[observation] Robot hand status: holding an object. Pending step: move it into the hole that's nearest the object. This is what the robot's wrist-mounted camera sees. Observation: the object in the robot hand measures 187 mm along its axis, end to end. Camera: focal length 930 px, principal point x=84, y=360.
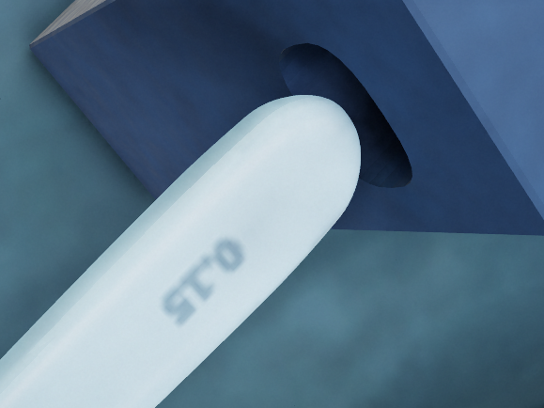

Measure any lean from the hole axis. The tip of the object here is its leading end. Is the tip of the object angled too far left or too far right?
Too far right
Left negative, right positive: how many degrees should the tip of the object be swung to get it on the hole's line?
-3°
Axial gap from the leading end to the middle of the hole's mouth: 1.4 mm
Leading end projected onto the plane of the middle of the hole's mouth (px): x=355, y=106
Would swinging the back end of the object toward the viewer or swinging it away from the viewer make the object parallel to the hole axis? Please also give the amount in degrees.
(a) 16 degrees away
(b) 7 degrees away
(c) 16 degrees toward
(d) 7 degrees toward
d
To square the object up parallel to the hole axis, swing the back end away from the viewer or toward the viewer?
Toward
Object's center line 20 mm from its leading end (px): x=206, y=248
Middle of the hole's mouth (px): x=344, y=119
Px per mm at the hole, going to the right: 9.4
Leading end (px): x=346, y=115
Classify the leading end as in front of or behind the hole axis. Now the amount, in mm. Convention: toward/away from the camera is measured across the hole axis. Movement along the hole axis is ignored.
3.3 mm in front
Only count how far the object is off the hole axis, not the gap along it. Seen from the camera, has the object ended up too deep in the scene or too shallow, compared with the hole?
Too shallow
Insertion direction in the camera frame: [0.68, -0.72, 0.14]
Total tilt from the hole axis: 7 degrees
